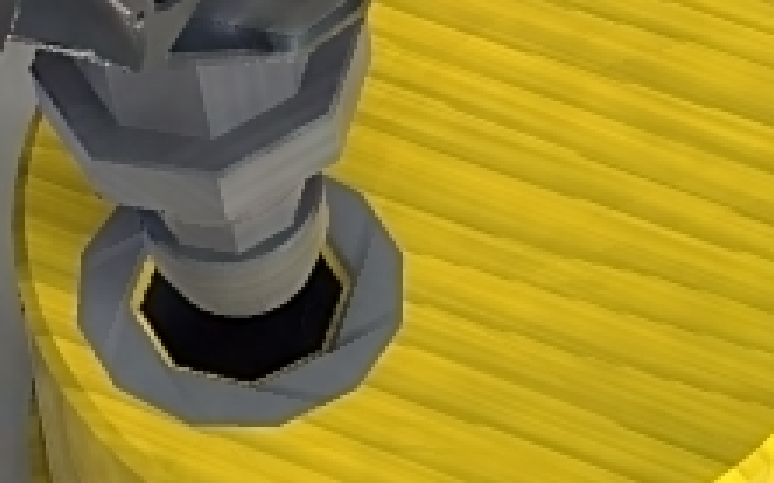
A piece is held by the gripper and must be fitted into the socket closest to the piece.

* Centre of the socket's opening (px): (240,290)
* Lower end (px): (243,257)
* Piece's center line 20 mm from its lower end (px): (205,77)
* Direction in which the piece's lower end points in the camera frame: [0.11, 0.45, 0.88]
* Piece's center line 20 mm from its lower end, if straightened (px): (228,66)
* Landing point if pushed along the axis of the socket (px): (247,311)
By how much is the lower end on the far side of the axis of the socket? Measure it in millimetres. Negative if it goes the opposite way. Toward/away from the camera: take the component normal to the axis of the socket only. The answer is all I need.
-1.8
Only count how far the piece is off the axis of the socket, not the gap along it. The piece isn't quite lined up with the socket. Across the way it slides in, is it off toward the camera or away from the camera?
toward
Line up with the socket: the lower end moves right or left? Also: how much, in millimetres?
Left, 0.4 mm
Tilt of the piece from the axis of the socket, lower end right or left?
Right
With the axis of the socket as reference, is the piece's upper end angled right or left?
Left
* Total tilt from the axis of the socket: 5 degrees
